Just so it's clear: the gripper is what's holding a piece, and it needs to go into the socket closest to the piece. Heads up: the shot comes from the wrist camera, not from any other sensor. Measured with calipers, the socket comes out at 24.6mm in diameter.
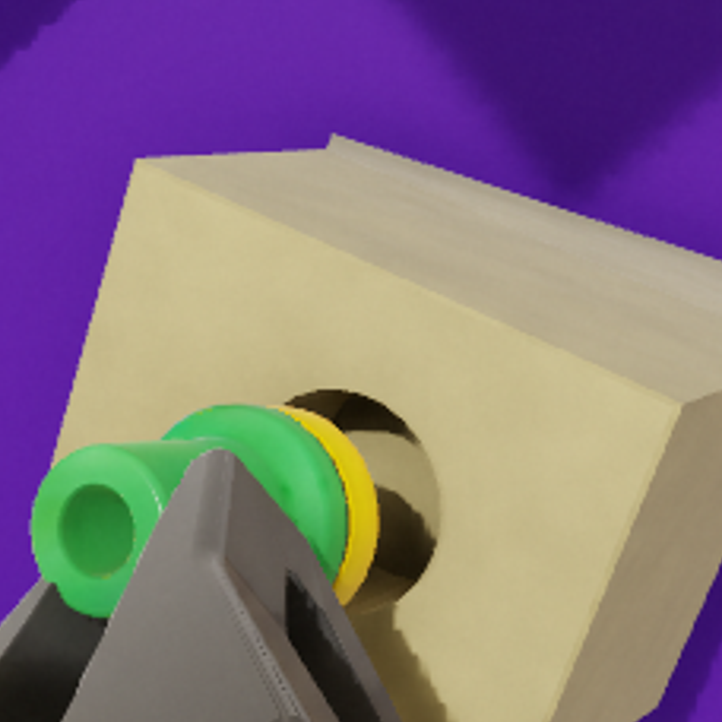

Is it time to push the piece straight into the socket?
No. Swing the piece's tail end 8 deg toward the bottom of the picture, pivoting on its leading end. Shift the piece 3 mm further from the camera. Then slide it straight in.
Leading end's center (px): [281, 518]
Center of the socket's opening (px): [337, 503]
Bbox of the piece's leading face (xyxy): [189, 406, 380, 629]
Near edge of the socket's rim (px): [434, 469]
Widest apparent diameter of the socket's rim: 228 px
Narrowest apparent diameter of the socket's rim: 196 px
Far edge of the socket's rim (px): [246, 534]
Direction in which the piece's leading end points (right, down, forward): [0.58, -0.07, 0.81]
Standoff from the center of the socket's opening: 16 mm
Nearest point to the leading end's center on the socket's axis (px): [261, 529]
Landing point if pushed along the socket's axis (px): [356, 492]
